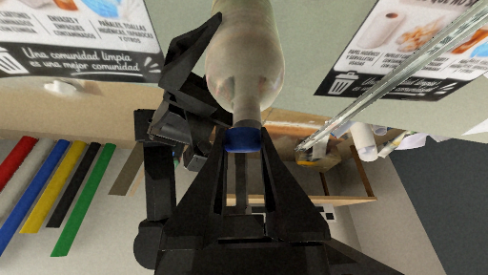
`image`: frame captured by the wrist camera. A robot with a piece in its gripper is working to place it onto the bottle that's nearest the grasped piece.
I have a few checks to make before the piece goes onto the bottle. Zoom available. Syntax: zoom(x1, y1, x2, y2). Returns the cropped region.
zoom(190, 100, 290, 200)
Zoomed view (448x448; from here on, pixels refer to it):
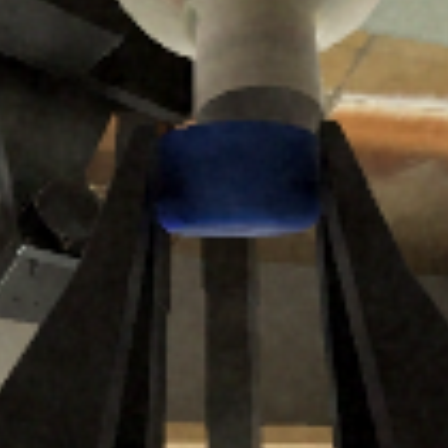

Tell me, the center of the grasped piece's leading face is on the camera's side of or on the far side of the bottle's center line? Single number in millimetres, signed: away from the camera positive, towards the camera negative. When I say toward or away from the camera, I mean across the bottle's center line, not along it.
-4

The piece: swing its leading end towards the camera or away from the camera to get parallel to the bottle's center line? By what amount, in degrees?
16 deg away

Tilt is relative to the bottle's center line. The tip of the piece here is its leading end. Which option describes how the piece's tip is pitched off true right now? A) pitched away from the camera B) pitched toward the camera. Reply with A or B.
B
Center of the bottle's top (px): (259, 123)
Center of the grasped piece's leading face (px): (236, 142)
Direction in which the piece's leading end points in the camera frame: [-0.03, -0.98, 0.21]
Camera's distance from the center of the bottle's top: 13.7 cm
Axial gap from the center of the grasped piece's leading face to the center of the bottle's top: 6 mm
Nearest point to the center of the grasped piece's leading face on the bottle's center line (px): (261, 152)
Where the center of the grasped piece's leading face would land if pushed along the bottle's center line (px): (235, 112)
